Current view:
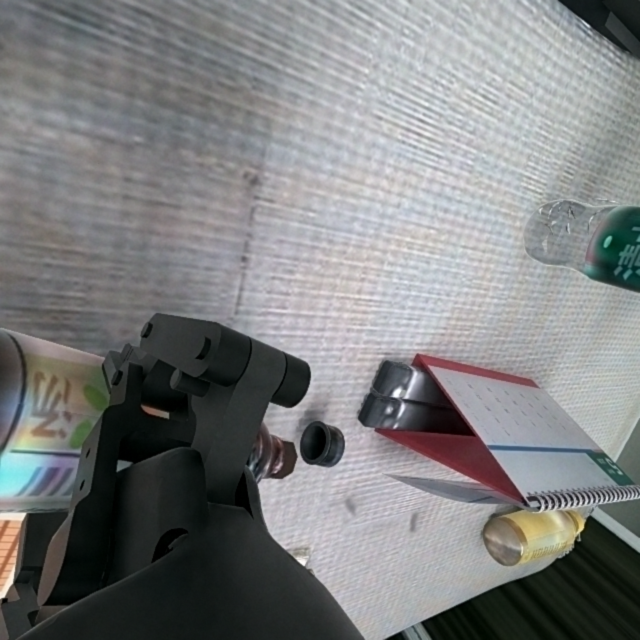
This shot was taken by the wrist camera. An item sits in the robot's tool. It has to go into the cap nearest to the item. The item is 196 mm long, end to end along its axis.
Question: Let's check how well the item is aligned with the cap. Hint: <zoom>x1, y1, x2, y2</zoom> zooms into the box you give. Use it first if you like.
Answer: <zoom>230, 410, 400, 580</zoom>
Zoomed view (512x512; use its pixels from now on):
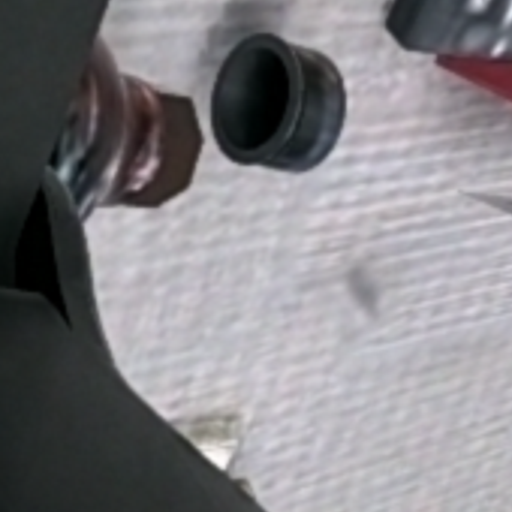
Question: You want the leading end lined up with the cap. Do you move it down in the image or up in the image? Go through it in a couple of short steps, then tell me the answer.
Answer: Leading end at (159, 145), cap at (253, 97)
Gap along the axis ≈ 32.2 mm
Pushed straight in, it lands at (265, 169)
Its miss has a component of 66.4 px down in the image
Scale that way ≈ 4.47 px/mm
Offset = 66.4 / 4.47 = 14.9 mm
Answer: Up
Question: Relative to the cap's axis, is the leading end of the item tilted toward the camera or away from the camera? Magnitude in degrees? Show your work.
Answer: If it were straight, the item would be seen about 52° from end-on
It's seen about 43° from end-on
Its tail end leans 52 - 43 = 9° toward the camera, so its leading end points away from the camera
Answer: 9° away
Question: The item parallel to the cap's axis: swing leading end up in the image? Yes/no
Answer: No
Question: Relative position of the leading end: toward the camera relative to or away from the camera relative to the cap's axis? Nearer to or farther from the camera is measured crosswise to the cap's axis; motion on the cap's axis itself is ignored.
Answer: Toward
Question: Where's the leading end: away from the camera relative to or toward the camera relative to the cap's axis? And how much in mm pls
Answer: 9.6 mm toward
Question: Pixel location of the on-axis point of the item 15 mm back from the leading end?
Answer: (110, 138)
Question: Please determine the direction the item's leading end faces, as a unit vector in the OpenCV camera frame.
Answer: [0.60, 0.35, 0.72]
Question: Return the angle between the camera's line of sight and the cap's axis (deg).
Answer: 48
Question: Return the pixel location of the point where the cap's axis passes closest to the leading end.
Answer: (150, 69)
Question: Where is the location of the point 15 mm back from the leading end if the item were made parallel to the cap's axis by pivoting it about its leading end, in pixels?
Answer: (103, 133)
